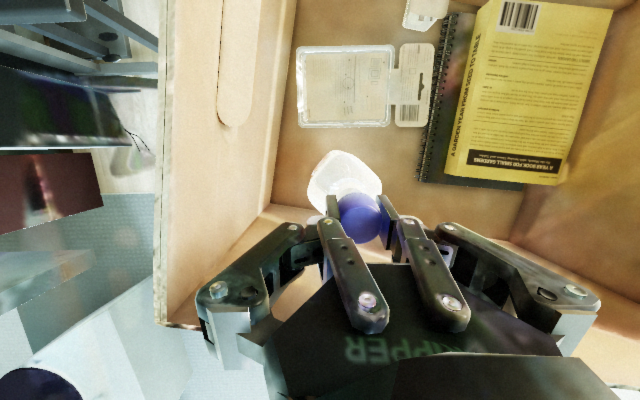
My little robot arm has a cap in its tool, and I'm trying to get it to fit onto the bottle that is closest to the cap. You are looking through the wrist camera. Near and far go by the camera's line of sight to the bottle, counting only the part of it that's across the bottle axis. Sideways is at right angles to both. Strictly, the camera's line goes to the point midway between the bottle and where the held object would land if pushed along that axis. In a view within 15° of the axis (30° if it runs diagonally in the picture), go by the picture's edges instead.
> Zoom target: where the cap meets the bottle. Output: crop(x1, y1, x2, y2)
crop(310, 170, 410, 270)
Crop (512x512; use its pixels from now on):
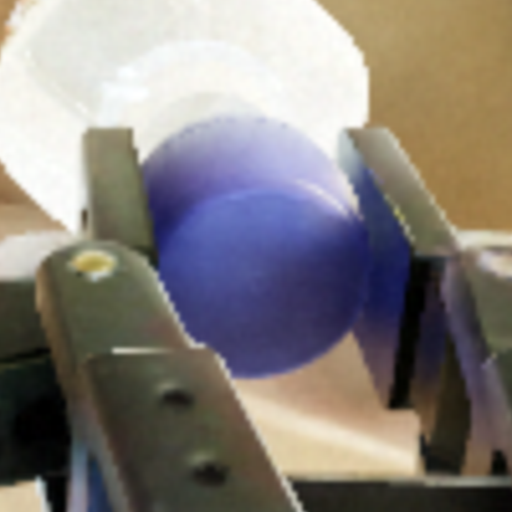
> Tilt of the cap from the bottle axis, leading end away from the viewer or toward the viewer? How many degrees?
9° toward
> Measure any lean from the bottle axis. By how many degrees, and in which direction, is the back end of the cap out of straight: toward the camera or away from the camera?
9°, away from the camera
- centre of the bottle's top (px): (209, 166)
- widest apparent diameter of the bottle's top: 154 px
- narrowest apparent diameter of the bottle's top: 146 px
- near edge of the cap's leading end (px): (184, 120)
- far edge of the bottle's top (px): (242, 231)
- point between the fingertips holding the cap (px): (229, 189)
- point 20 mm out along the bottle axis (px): (226, 200)
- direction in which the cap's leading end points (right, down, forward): [-0.01, -0.38, 0.92]
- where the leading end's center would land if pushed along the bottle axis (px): (214, 175)
